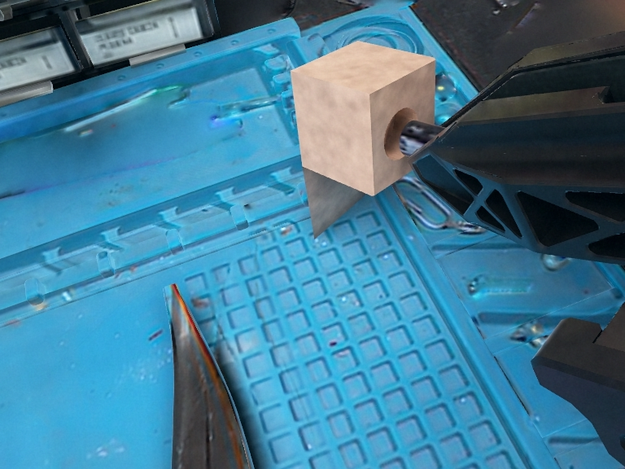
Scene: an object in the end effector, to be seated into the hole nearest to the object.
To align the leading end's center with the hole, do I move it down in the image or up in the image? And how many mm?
0.1 mm up

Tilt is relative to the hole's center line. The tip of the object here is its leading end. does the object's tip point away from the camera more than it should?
yes
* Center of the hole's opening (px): x=401, y=134
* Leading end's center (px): x=411, y=138
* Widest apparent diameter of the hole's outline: 55 px
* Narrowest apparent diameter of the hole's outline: 30 px
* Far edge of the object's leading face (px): x=421, y=141
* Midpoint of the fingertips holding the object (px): x=429, y=150
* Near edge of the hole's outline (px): x=386, y=129
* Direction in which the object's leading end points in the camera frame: [-0.67, -0.33, 0.66]
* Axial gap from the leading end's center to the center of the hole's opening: 3.0 mm
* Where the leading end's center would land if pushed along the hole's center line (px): x=401, y=134
